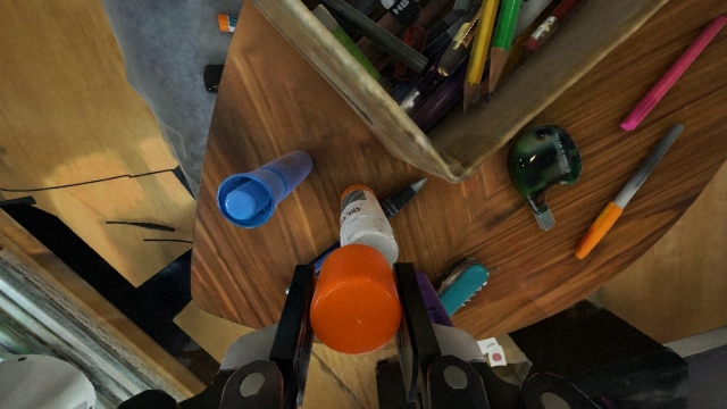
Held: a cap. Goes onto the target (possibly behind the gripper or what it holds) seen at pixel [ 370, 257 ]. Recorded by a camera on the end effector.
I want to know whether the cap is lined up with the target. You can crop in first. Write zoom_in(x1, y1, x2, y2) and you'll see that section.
zoom_in(280, 210, 420, 350)
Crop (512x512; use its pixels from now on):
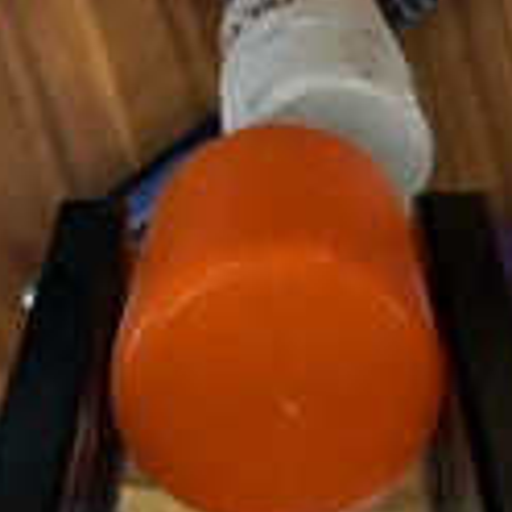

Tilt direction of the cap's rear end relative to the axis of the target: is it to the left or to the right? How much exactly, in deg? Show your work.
Leading end at (278, 243)
20 mm back along its center line: (284, 359)
If it were straight, that would be at (291, 365)
The difference has a component of 6.6 px to the left
At about 11.65 px/mm, that's 6.6 / 11.65 = 0.6 mm
Its rear end leans asin(0.6 / 20) = 2° that way, so its leading end points to the right
Answer: Left, 2°

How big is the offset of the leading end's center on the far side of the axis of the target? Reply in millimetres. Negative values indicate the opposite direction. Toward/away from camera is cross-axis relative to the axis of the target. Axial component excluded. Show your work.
Leading end at (278, 243), target at (332, 171)
Gap along the axis ≈ 11.7 mm
Pushed straight on, it lands at (272, 191)
Its miss has a component of 8.7 px further from the camera
Scale that way ≈ 7.78 px/mm
Offset = 8.7 / 7.78 = 1.1 mm
Answer: 1.1

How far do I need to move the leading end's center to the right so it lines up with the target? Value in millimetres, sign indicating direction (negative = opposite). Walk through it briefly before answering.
Leading end at (278, 243), target at (332, 171)
Gap along the axis ≈ 11.7 mm
Pushed straight on, it lands at (272, 191)
Its miss has a component of 62.5 px to the left
Scale that way ≈ 8.51 px/mm
Offset = 62.5 / 8.51 = 7.3 mm
Answer: 7.3

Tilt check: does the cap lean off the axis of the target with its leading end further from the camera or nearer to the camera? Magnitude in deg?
Further, 2°
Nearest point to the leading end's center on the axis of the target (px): (344, 221)
